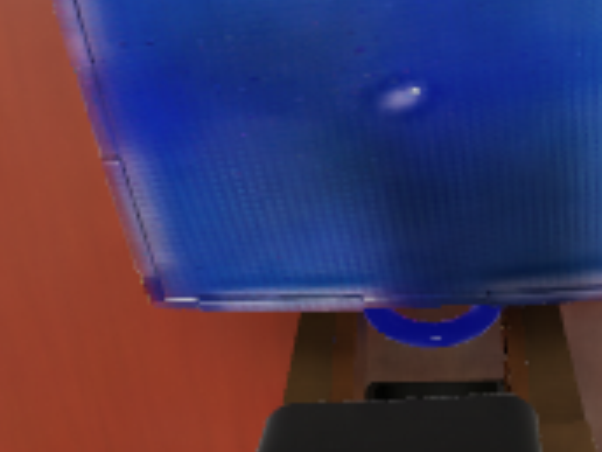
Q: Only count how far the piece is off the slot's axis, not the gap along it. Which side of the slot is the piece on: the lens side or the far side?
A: the far side
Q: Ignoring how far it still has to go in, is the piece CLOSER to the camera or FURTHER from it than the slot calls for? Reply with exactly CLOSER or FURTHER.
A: FURTHER
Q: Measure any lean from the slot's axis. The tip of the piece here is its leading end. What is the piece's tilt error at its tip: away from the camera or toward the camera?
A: The tip is off by 10° toward the camera.
